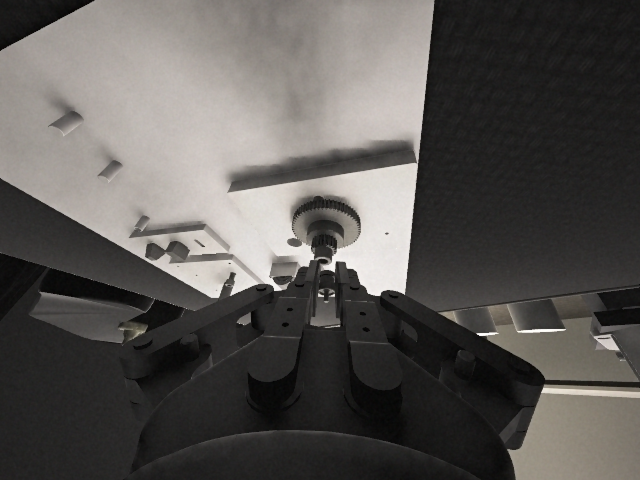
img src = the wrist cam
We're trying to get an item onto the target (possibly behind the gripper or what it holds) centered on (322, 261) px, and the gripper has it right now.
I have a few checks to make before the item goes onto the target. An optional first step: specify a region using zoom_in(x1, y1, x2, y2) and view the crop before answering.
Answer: zoom_in(280, 230, 390, 340)
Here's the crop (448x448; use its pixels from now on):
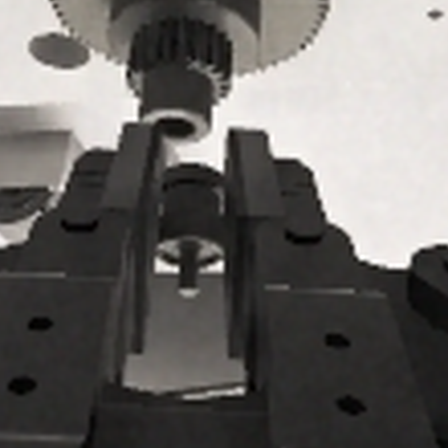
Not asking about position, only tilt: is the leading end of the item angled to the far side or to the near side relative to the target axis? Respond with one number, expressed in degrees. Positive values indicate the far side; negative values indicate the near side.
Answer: 5
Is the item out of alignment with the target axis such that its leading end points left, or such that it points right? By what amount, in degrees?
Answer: Left, 1°
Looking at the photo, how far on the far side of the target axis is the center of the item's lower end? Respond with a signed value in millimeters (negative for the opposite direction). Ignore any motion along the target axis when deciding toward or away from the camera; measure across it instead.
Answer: -9.5
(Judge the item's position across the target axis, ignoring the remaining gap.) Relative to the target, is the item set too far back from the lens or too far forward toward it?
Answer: Too far forward toward the lens, 9.5 mm.
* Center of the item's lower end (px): x=192, y=181
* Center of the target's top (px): x=174, y=128
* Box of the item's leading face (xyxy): [156, 161, 230, 200]
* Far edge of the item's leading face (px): x=191, y=199
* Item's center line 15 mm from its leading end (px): x=189, y=256
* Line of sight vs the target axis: 61°
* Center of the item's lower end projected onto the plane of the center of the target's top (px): x=198, y=106
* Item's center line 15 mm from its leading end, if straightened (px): x=186, y=259
